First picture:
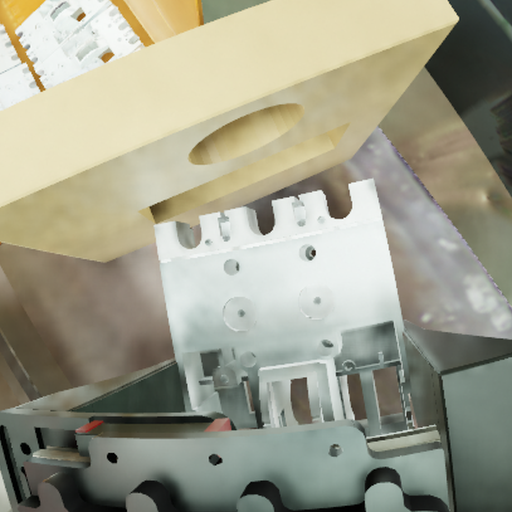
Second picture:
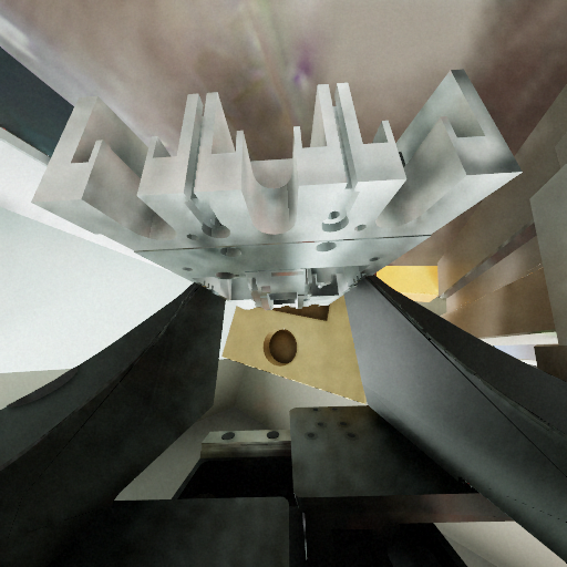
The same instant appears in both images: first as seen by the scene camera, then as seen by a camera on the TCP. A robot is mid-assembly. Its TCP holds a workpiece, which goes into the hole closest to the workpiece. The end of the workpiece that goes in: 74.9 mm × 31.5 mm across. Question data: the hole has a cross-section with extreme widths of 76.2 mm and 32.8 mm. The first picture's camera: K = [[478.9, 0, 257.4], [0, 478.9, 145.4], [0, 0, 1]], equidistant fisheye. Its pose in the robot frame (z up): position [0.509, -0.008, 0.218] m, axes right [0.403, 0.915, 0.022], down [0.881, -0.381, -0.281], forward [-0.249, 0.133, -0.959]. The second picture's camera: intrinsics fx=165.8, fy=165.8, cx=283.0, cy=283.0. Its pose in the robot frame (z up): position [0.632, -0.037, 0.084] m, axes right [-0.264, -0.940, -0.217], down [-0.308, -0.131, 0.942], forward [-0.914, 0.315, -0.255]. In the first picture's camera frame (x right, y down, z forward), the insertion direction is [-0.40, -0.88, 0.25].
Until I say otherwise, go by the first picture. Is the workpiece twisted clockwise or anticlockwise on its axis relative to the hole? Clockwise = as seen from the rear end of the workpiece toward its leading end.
anticlockwise
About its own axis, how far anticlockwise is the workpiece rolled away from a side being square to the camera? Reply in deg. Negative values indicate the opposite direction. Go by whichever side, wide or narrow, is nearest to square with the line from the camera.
11
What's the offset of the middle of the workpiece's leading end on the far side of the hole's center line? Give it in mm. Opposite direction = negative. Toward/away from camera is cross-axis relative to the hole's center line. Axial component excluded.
2.5
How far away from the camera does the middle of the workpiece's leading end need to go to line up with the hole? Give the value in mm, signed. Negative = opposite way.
-2.5
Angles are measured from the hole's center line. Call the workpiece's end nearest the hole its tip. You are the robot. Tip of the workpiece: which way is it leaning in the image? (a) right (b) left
a
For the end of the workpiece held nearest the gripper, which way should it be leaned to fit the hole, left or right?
right
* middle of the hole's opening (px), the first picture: (246, 176)
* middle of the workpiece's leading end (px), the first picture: (268, 208)
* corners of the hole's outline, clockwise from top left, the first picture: (137, 211), (351, 121), (334, 148), (155, 224)
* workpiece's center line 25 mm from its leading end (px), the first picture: (281, 278)
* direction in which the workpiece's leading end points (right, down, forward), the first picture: [-0.17, -0.95, 0.27]
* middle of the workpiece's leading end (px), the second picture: (285, 290)
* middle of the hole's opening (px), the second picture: (290, 296)
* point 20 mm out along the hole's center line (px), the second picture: (285, 291)
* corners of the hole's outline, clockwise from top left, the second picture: (260, 276), (332, 286), (327, 321), (252, 306)
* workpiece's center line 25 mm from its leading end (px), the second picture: (284, 283)
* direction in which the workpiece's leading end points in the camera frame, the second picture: [0.03, 0.28, 0.96]
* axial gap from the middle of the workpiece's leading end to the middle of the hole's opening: 13.1 mm
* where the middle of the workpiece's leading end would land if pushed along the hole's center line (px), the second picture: (288, 294)
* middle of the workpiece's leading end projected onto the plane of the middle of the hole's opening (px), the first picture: (253, 175)
